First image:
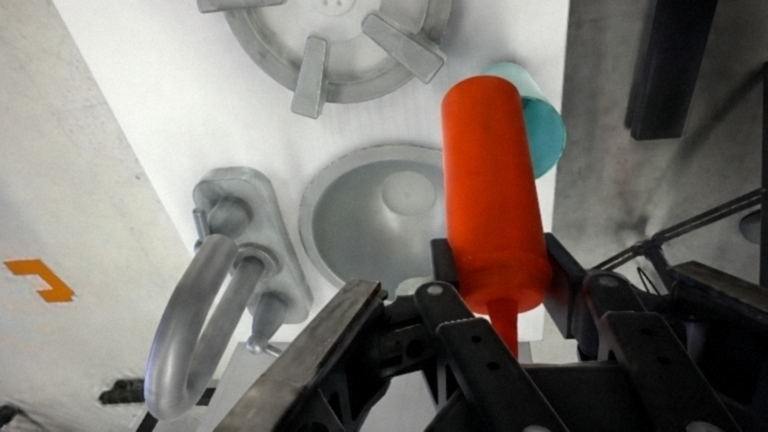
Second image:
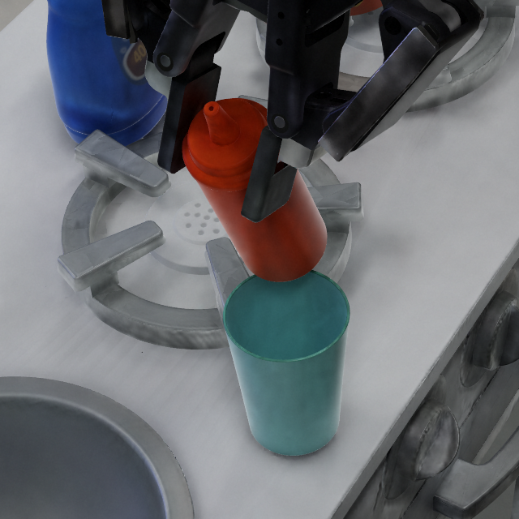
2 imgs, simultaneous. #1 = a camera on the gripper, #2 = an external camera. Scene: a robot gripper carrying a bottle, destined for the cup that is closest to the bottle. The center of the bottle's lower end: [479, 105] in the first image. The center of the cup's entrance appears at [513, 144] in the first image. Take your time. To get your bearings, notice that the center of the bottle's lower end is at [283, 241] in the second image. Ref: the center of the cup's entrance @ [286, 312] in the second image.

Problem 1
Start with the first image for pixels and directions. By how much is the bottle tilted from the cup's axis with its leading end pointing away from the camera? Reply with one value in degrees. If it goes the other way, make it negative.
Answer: -21
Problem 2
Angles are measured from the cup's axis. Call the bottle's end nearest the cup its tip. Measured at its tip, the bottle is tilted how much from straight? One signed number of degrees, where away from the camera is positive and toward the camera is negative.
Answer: -21°
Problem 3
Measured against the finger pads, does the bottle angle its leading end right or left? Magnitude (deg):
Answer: right, 3°
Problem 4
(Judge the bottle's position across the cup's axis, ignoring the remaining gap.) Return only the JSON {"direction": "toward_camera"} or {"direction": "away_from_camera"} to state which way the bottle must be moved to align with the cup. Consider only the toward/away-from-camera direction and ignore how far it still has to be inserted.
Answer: {"direction": "away_from_camera"}
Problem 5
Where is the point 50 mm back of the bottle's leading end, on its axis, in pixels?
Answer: [490, 197]
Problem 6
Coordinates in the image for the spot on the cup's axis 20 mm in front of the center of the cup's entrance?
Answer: [518, 164]
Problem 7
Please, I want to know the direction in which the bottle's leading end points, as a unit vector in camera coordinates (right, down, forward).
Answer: [0.04, -0.85, 0.53]
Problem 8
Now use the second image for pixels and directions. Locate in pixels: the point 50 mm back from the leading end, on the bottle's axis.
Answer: [254, 186]
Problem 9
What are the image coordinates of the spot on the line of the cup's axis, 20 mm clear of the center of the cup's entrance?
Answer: [283, 277]
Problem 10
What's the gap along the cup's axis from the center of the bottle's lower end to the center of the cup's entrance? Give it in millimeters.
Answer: 8.3 mm
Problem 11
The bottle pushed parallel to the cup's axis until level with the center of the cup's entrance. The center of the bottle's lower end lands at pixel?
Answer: [284, 256]
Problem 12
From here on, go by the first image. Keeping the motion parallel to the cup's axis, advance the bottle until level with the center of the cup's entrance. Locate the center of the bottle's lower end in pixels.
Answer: [478, 98]
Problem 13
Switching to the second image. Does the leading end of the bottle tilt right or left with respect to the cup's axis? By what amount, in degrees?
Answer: right, 11°
